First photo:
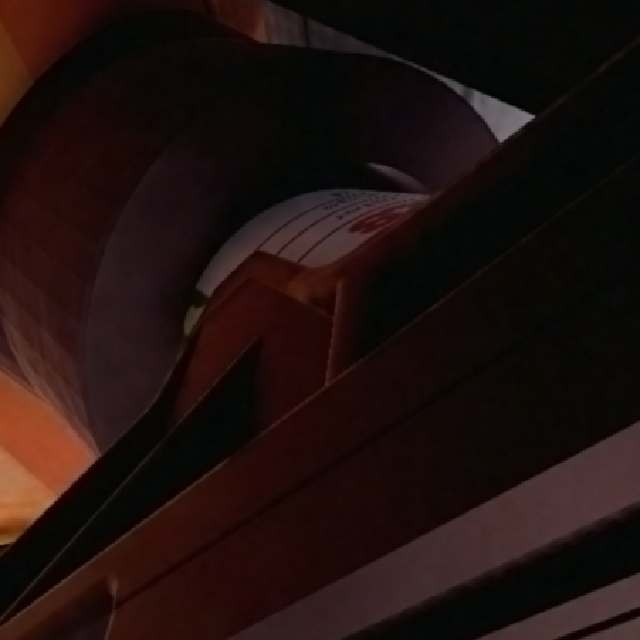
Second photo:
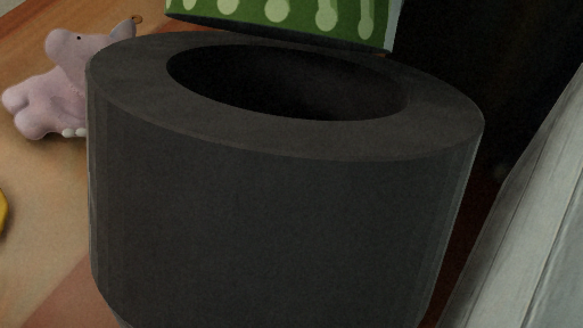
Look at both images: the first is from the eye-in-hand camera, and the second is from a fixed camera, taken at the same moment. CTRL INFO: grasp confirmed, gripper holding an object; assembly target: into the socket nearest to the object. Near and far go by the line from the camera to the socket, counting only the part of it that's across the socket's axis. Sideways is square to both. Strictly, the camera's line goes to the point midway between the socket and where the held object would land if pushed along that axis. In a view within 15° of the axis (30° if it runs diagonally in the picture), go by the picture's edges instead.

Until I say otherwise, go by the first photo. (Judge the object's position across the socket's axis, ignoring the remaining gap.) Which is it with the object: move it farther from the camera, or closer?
Move it farther from the camera, 4.9 mm.
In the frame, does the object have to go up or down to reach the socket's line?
It has to go up in the frame.
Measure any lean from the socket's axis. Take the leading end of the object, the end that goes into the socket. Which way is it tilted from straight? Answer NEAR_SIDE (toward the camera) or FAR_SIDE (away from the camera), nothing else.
FAR_SIDE
